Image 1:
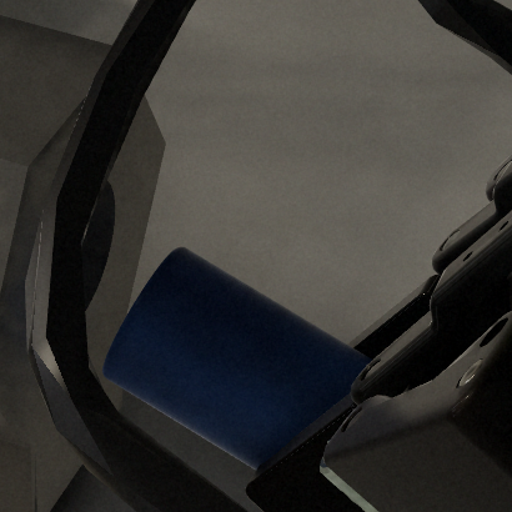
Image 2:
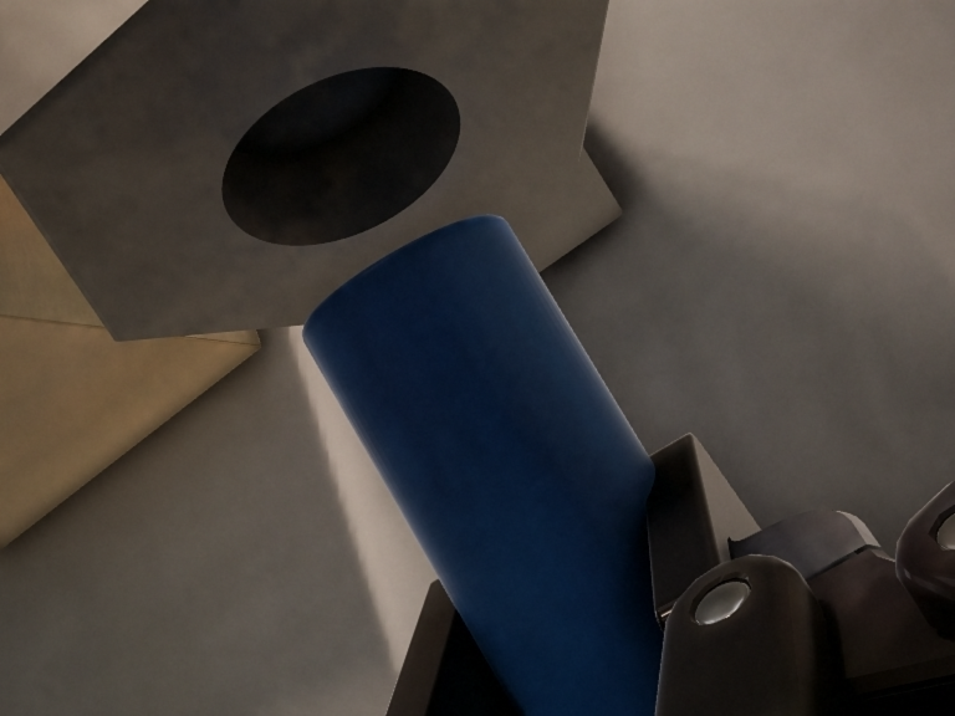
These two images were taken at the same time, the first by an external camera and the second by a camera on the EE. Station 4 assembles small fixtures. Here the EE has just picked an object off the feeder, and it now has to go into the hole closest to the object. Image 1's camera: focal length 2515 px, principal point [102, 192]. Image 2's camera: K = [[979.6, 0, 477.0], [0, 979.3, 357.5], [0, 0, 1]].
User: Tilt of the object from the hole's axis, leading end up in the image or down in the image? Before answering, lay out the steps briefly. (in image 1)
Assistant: Leading end at [140, 309]
30 mm back along its center line: [276, 392]
If it were straight, that would be at [288, 354]
The difference has a component of 39.6 px down in the image
At about 5.4 px/mm, that's 39.6 / 5.4 = 7.3 mm
Its tail end leans asin(7.3 / 30) = 14° that way, so its leading end points up in the image
Answer: Up
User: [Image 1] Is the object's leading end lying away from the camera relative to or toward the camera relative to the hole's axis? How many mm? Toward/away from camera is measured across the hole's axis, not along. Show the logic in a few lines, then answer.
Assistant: Image 1: leading end at [140, 309], hole at [80, 256]
Image 2: leading end at [402, 275], hole at [345, 164]
Let g be the gap along the axis, d the offset away from image 1's camera, and s the offset downward in image 1
s ≈ 6.3 mm
In image 1 it looks 13.6 mm out along the axis: 0.94 g + 0.33 d = 13.6
In image 2 it looks 0.1 mm across the axis (right is positive): 0.92 d - 0.4 s = 0.1
Solving: g = 13.5 mm, d = 2.8 mm
Answer: 2.8 mm away
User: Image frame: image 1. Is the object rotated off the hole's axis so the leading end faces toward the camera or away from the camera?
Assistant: Toward
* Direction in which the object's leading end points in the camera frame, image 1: [-0.85, -0.51, 0.16]
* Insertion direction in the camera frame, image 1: [-0.90, -0.26, 0.33]
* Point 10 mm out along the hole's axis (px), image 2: [377, 227]
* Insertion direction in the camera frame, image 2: [-0.42, -0.82, 0.39]
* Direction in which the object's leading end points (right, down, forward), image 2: [-0.51, -0.86, 0.10]
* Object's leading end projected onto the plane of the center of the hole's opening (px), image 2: [361, 193]
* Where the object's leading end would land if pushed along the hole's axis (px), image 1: [75, 289]
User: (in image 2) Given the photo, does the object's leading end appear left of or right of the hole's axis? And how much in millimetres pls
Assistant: 0.1 mm right
